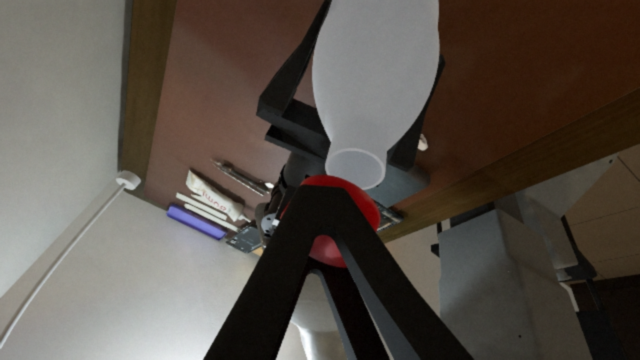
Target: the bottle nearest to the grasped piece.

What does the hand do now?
Swing the grasped piece's back end 12 degrees to the right, pivoting on its leading end. Move the grasped piece 3.3 mm to the right and 2.0 mm further from the camera. Then slide it straight on.
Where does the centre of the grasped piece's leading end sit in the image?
(338, 206)
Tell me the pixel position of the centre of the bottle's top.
(354, 170)
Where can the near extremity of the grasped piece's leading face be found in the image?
(343, 178)
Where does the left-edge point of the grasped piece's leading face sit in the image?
(299, 190)
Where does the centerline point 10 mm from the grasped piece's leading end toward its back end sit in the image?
(326, 228)
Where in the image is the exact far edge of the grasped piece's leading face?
(333, 228)
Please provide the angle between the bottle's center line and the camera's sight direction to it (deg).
47 degrees
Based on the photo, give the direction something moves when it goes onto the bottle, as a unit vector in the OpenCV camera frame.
[0.22, -0.74, 0.63]
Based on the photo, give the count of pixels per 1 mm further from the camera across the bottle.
1.7
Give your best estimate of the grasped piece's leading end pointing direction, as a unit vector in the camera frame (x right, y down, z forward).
[0.42, -0.67, 0.61]
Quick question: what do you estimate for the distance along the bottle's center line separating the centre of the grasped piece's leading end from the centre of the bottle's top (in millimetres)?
20.3 mm
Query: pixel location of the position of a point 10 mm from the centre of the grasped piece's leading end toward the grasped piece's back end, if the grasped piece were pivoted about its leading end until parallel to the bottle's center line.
(332, 230)
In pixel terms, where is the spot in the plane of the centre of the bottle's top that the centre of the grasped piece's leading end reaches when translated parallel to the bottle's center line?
(346, 166)
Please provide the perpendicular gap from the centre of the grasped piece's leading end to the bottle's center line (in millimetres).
3.9 mm
